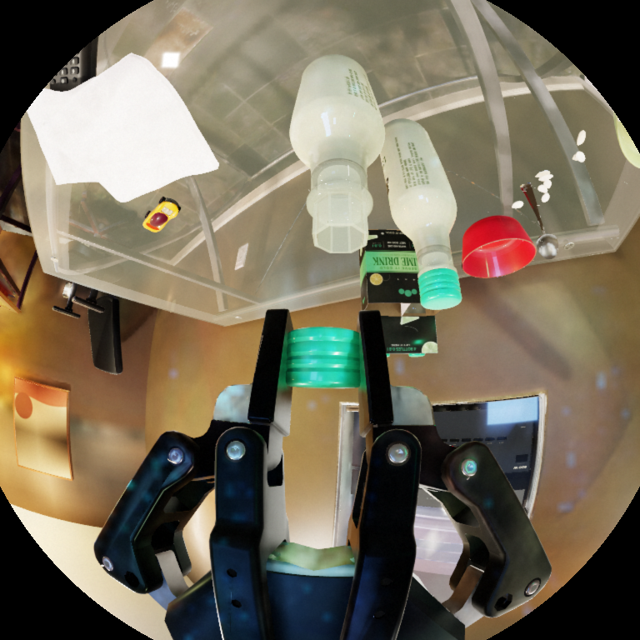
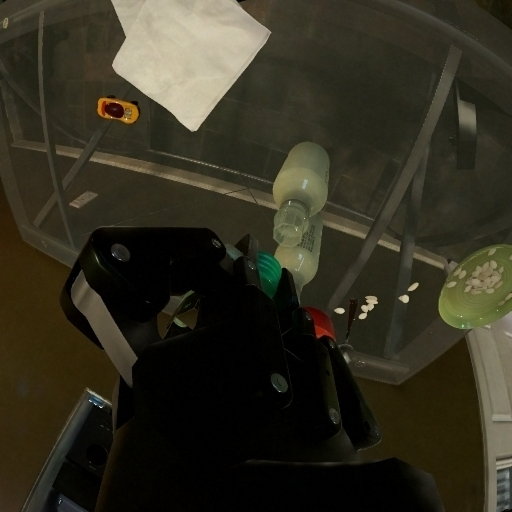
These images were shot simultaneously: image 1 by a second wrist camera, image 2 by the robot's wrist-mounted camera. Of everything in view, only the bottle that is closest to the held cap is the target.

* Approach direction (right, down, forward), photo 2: [0.26, -0.62, 0.74]
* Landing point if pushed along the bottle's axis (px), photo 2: (272, 236)
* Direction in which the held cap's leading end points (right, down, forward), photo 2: [0.26, -0.62, 0.74]
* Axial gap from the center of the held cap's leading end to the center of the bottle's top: 3.2 cm

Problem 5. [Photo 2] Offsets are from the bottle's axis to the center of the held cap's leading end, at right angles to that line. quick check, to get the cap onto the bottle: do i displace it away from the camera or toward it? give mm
toward the camera, 5 mm
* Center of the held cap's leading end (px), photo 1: (324, 334)
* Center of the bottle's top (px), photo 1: (340, 239)
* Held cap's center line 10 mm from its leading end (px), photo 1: (323, 364)
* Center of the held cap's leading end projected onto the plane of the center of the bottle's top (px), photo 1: (326, 252)
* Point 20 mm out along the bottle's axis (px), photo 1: (341, 292)
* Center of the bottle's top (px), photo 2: (287, 235)
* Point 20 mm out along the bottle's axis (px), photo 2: (281, 253)
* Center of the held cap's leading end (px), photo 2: (260, 267)

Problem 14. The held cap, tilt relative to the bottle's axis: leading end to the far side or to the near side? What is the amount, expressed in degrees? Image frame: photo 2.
0°

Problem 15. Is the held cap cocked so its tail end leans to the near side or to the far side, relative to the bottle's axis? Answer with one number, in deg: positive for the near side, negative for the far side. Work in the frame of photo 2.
0
